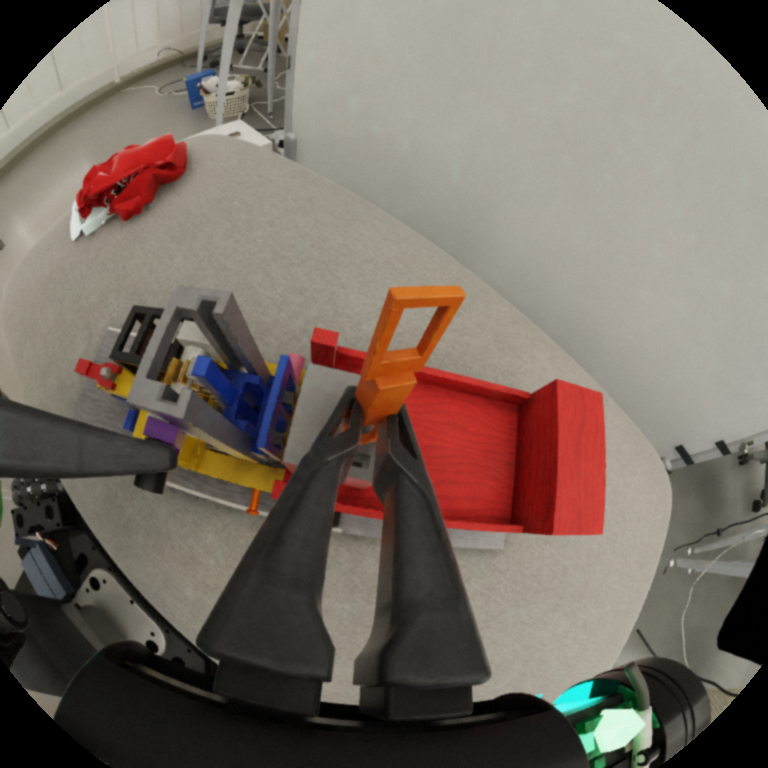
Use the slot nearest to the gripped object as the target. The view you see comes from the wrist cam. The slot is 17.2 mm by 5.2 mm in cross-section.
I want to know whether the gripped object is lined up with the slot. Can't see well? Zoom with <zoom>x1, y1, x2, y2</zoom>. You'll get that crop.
<zoom>290, 350, 450, 510</zoom>
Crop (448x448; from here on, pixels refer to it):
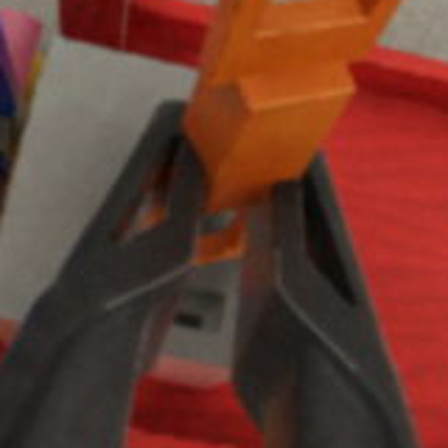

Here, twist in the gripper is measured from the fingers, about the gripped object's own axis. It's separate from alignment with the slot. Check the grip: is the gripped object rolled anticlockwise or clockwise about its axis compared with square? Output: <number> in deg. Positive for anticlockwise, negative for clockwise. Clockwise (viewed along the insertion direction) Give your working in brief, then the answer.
Across its lower end, its midline runs from (133, 269) to (242, 244)
Square in the fingers, that would run from (132, 242) to (245, 269)
So it's rolled about 28° anticlockwise
=> 28

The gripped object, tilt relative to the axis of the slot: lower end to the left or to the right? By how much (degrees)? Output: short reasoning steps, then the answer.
Lower end at (189, 256)
50 mm back along its center line: (295, 37)
If it were straight, that would be at (266, 135)
The difference has a component of 32.1 px to the right
At about 12.32 px/mm, that's 32.1 / 12.32 = 2.6 mm
Its upper end leans asin(2.6 / 50) = 3° that way, so its lower end points to the left
=> 3 degrees left

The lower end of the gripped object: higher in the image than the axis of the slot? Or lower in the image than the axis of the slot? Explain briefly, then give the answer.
Lower end at (189, 256), slot at (158, 300)
Gap along the axis ≈ 1.7 mm
Pushed straight in, it lands at (187, 259)
Its miss has a component of 42.9 px toward the top of the picture
Scale that way ≈ 7.56 px/mm
Offset = 42.9 / 7.56 = 5.7 mm
=> higher

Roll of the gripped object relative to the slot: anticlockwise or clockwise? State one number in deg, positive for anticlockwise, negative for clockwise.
27

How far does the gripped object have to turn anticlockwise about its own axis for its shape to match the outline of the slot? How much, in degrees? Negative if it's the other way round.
-27

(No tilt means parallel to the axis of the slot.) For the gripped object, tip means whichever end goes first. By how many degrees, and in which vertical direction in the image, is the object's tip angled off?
10° down

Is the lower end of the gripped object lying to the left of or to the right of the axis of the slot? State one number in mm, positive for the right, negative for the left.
3.7

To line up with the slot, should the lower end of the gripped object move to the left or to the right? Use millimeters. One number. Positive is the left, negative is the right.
3.7

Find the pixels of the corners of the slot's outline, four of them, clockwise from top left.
(97, 267), (226, 295), (219, 333), (89, 305)

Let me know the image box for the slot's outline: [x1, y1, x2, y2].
[89, 267, 226, 333]

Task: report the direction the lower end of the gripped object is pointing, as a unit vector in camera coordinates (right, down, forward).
[-0.24, 0.51, 0.82]

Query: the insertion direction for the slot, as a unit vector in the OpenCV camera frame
[-0.20, 0.35, 0.91]
